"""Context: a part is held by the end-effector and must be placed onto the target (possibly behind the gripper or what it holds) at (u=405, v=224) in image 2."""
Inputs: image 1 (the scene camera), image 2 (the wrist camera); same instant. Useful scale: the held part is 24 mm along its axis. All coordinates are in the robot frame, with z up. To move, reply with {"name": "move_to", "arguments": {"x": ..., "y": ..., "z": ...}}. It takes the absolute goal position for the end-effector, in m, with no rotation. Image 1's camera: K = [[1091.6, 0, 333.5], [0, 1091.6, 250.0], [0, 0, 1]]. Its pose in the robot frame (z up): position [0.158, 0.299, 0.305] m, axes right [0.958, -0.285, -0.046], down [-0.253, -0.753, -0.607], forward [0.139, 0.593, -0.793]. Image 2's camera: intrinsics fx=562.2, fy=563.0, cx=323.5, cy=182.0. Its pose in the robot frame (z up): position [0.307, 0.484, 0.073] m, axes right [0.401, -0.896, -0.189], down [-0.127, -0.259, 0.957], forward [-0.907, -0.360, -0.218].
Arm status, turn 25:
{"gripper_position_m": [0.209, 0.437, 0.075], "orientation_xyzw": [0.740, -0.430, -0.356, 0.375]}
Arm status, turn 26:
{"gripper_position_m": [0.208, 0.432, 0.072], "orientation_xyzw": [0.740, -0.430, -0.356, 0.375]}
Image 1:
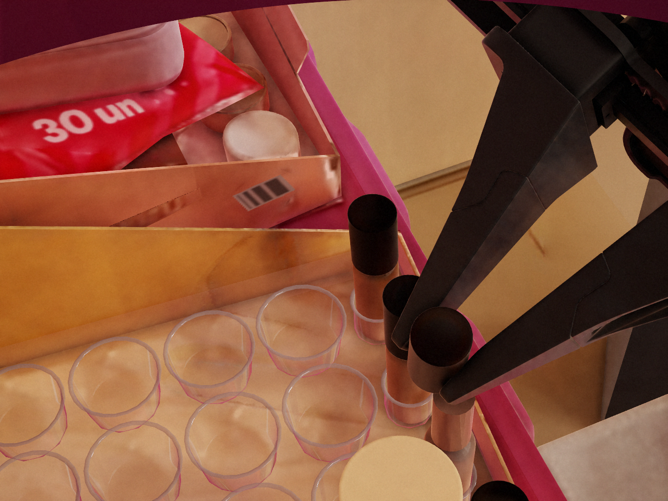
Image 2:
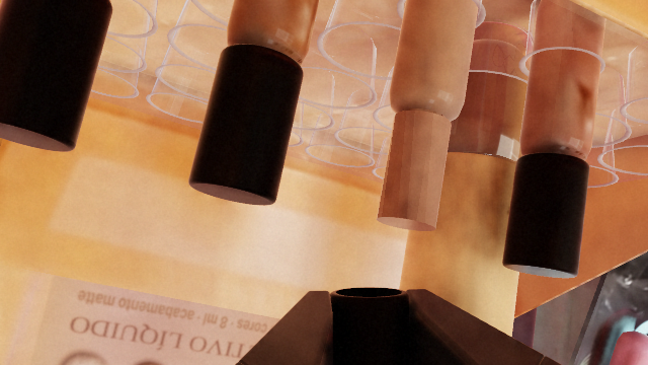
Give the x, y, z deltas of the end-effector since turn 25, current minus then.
[-0.001, -0.005, -0.003]

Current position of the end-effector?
[0.208, 0.432, 0.072]

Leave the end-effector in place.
{"name": "move_to", "arguments": {"x": 0.208, "y": 0.432, "z": 0.072}}
